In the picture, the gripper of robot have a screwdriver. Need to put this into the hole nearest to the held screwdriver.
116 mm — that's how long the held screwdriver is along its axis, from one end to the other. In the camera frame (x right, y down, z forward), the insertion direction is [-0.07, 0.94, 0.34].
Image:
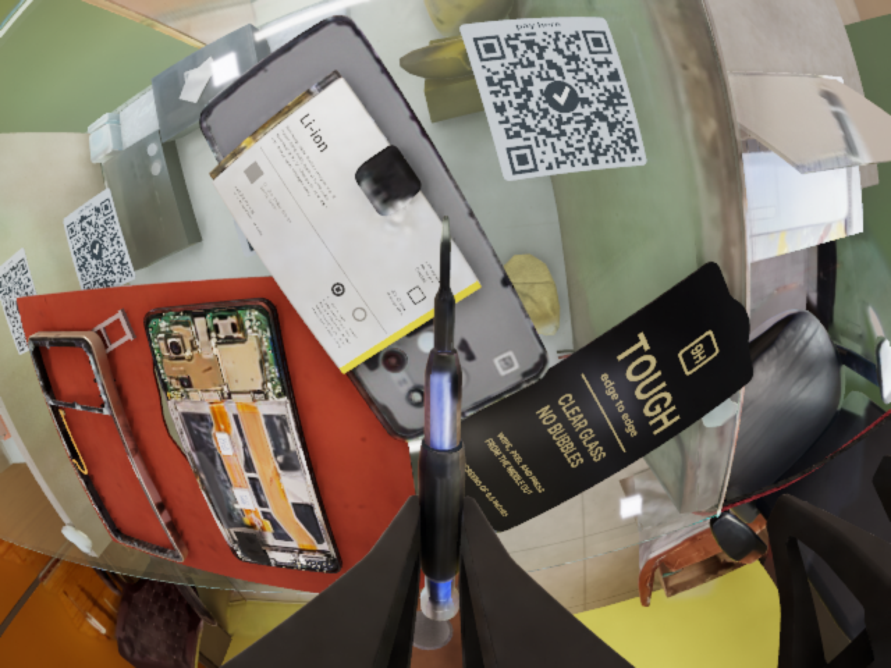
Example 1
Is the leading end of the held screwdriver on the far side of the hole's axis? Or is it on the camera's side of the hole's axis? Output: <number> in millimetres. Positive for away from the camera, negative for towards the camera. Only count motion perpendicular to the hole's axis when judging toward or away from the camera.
-5.5
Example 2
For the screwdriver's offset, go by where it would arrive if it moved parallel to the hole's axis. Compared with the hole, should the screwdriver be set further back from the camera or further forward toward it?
Further back
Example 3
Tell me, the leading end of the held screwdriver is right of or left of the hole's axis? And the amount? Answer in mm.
3.4 mm right
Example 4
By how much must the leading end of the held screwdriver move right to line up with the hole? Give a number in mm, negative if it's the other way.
-3.4
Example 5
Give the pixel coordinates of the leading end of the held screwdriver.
(439, 606)
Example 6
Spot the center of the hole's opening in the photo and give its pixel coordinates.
(427, 629)
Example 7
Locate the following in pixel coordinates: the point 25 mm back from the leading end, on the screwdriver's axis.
(440, 561)
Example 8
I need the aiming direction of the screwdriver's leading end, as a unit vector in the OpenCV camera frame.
[-0.01, 0.95, 0.32]
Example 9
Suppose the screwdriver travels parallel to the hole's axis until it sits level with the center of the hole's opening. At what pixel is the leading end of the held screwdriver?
(435, 642)
